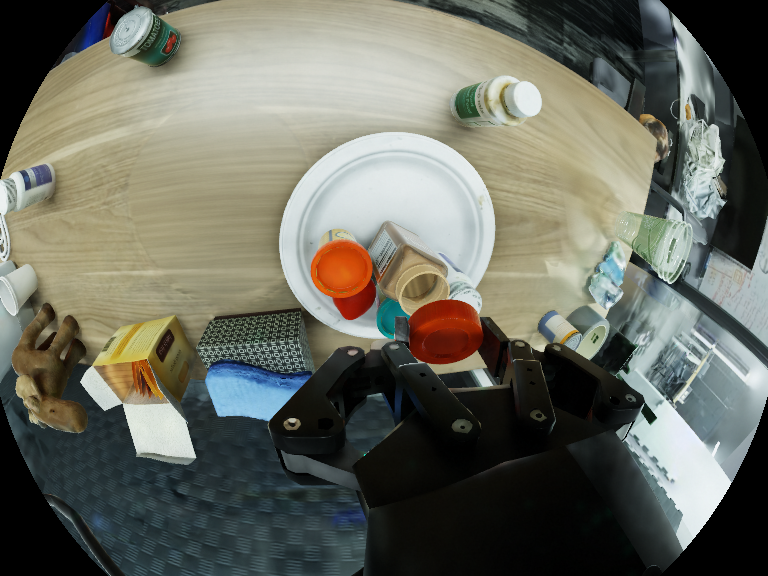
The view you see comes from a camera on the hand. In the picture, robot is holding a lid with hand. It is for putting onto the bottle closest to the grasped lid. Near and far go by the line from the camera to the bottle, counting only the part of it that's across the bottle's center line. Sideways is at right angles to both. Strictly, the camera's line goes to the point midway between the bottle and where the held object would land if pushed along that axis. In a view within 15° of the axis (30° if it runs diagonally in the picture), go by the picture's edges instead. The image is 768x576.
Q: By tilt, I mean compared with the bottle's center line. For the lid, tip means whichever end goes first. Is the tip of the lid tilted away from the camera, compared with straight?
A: No
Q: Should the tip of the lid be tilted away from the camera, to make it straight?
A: Yes
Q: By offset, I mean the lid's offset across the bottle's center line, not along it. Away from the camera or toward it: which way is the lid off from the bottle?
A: away
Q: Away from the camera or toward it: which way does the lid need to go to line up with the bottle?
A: toward
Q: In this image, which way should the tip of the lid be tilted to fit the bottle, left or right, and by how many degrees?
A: Left, 17 degrees
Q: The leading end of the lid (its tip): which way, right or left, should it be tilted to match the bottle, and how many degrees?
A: Left, 17°
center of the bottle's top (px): [425, 295]
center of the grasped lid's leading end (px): [443, 325]
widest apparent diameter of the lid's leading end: 73 px
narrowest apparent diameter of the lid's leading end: 47 px
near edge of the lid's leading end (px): [428, 302]
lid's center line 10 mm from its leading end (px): [445, 338]
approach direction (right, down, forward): [-0.20, -0.47, 0.86]
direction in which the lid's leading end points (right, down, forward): [0.01, -0.65, 0.76]
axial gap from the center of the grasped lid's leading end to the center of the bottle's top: 32.8 mm
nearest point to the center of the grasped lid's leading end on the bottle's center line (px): [442, 322]
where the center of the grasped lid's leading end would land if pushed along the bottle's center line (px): [425, 298]
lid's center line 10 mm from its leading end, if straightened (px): [449, 335]
